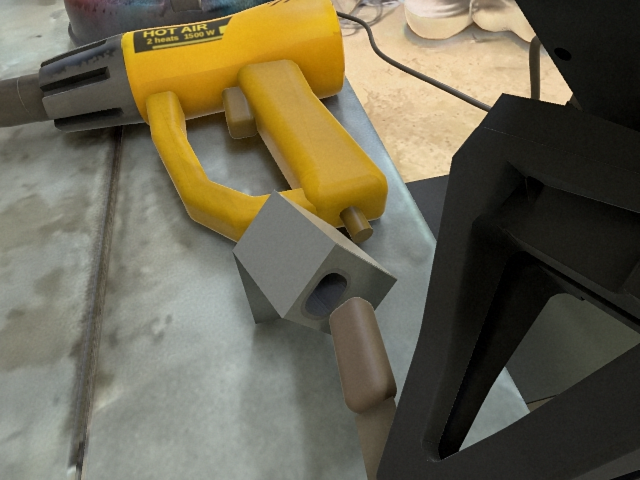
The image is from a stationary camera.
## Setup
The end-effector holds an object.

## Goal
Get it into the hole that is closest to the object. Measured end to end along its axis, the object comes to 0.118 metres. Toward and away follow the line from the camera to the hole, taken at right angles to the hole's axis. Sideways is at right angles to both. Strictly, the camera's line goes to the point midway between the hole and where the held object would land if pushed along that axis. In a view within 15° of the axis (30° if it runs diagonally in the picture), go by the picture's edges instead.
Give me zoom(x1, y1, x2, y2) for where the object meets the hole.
zoom(250, 200, 530, 480)
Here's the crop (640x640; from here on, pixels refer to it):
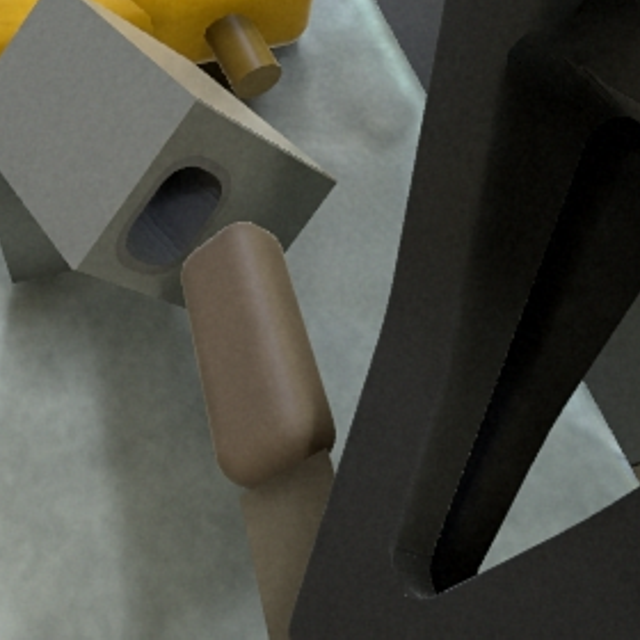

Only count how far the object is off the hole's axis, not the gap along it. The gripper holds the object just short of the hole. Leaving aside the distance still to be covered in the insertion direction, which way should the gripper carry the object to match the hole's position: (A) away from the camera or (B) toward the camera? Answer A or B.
B

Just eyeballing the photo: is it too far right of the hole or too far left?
It's too far right.

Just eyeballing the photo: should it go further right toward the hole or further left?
It should go further left.

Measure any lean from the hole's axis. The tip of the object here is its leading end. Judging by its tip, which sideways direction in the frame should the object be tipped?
Left

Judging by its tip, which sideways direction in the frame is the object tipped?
Right

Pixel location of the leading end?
(226, 243)

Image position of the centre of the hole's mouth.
(174, 216)

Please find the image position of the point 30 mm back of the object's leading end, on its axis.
(276, 449)

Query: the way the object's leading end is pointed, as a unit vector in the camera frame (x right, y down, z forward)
[-0.14, -0.65, 0.75]

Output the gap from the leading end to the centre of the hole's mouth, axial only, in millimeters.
8 mm

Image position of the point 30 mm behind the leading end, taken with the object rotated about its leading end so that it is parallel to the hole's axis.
(373, 394)

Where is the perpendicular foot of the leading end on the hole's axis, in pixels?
(206, 250)

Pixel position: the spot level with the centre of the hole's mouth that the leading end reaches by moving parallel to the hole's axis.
(193, 210)
